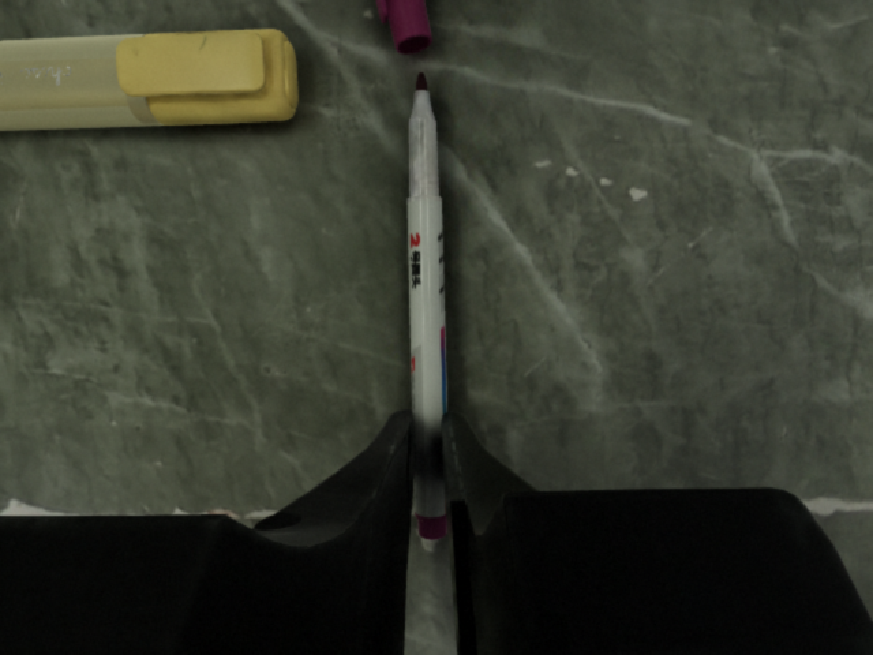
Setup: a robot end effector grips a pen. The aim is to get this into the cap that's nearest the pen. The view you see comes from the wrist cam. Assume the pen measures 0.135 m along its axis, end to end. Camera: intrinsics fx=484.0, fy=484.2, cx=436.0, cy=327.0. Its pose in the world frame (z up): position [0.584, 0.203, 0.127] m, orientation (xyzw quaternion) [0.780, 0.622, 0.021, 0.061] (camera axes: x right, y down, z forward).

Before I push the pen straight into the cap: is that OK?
Not yet. Tilt the pen's back end 11° right and 3° to the far side, pivoting on its leading end. Move the pen 1.9 mm to the far side. Then guide it straight in.
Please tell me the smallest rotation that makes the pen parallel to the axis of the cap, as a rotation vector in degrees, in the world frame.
[0, 3, 12]
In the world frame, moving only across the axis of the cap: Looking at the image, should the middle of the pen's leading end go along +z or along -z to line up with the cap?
-z
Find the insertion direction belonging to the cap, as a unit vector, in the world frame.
[-1.00, 0.00, 0.00]
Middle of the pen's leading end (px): x=421, y=72
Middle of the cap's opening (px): x=414, y=45
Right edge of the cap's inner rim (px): x=430, y=40
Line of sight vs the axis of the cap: 66°
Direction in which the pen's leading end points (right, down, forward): [-0.02, -1.00, -0.08]
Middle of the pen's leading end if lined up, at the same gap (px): x=420, y=75
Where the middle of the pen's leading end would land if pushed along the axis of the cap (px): x=414, y=41
